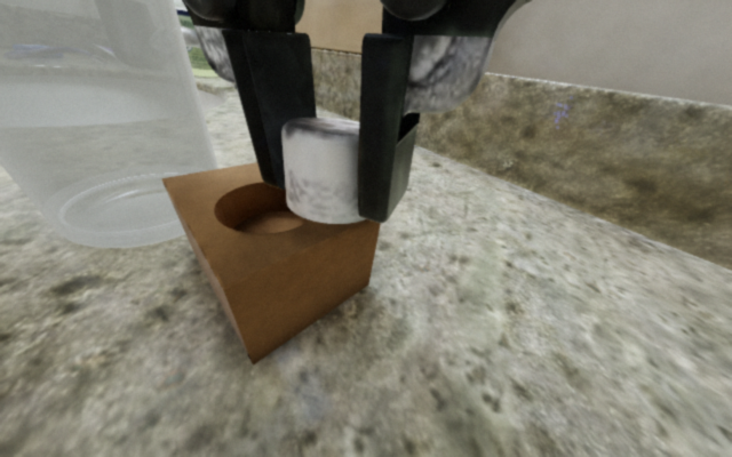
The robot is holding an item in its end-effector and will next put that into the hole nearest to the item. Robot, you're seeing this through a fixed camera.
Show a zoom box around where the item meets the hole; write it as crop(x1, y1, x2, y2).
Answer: crop(140, 0, 520, 380)
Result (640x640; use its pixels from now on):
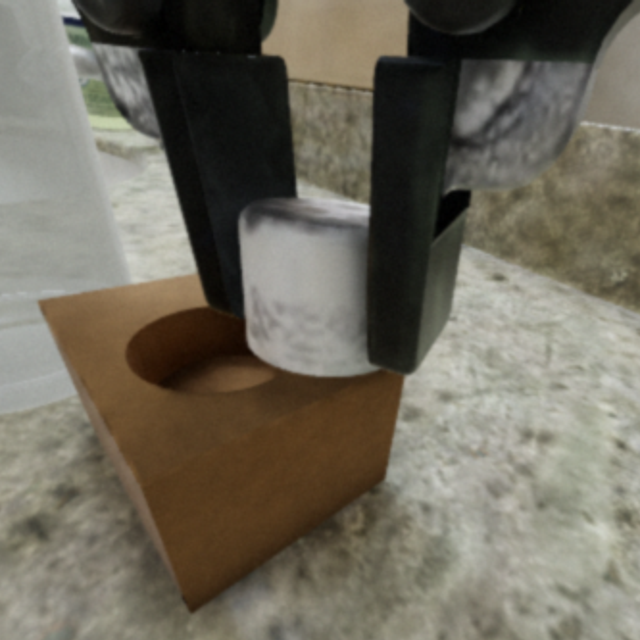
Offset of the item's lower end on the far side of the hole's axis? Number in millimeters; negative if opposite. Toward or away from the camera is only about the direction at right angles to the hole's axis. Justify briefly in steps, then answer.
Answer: Bottom at [327, 337], hole at [221, 341]
Gap along the axis ≈ 3.6 mm
Pushed straight in, it lands at [326, 353]
Its miss has a component of 14.2 px nearer to the camera
Scale that way ≈ 2.76 px/mm
Offset = 14.2 / 2.76 = 5.1 mm
Answer: -5.1
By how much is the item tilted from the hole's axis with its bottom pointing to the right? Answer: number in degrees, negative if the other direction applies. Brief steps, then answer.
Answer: Bottom at [327, 337]
20 mm back along its center line: [332, 224]
If it were straight, that would be at [331, 227]
The difference has a component of 2.0 px to the right
At about 6.26 px/mm, that's 2.0 / 6.26 = 0.3 mm
Its top leans asin(0.3 / 20) = 1° that way, so its bottom points to the left
Answer: -1
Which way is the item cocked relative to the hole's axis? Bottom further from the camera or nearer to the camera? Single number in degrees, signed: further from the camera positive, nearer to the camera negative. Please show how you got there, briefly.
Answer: If it were straight, the item would be seen about 60° from end-on
It's seen about 65° from end-on
Its top leans 65 - 60 = 5° further from the camera, so its bottom points nearer to the camera
Answer: -5
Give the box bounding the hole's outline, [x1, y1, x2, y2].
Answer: [125, 305, 304, 392]
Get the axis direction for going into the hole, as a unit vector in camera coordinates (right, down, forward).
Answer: [-0.12, 0.80, 0.59]
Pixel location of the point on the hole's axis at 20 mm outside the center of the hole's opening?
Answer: [205, 234]
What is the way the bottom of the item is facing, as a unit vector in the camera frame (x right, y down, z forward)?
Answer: [-0.11, 0.84, 0.52]
